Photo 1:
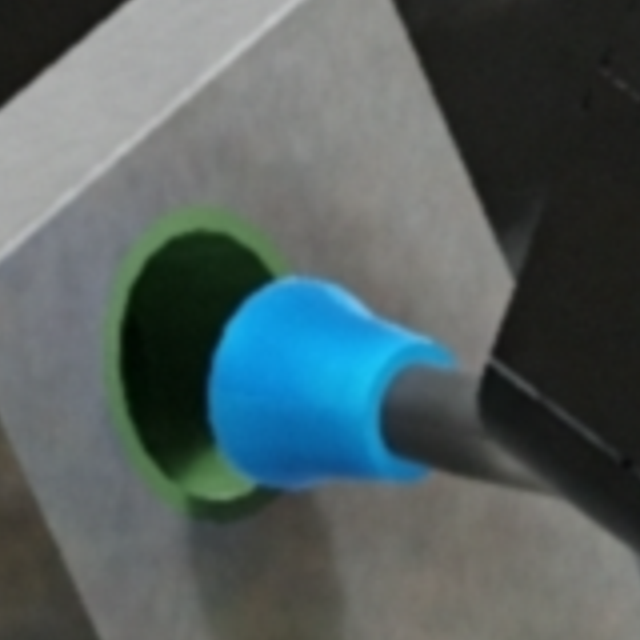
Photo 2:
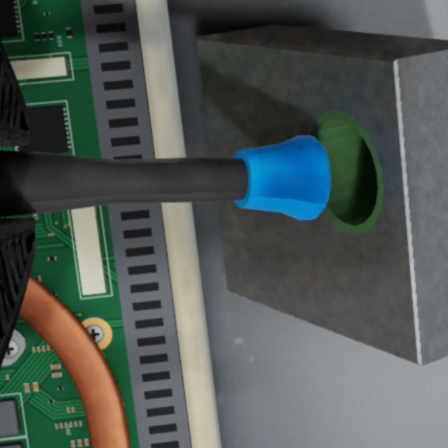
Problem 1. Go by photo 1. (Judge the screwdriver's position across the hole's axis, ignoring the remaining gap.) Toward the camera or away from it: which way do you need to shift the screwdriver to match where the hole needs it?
Toward
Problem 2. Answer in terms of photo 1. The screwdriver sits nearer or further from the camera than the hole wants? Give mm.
Further, 0.8 mm.
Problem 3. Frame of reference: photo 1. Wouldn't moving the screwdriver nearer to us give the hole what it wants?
Yes
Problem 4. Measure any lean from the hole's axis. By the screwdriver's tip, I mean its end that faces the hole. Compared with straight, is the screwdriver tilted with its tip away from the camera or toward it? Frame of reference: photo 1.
It's tilted with its tip away from the camera.
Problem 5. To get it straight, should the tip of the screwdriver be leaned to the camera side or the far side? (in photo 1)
Lean it 4° to the camera side.
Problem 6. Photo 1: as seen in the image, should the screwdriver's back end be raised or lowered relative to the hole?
it should be raised.
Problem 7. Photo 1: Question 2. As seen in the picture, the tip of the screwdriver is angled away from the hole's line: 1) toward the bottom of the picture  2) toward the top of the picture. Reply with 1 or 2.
2
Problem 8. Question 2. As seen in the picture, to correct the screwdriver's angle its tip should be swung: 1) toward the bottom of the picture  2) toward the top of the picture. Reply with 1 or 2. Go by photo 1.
1
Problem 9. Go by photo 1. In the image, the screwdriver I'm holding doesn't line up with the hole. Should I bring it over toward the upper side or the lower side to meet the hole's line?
upper
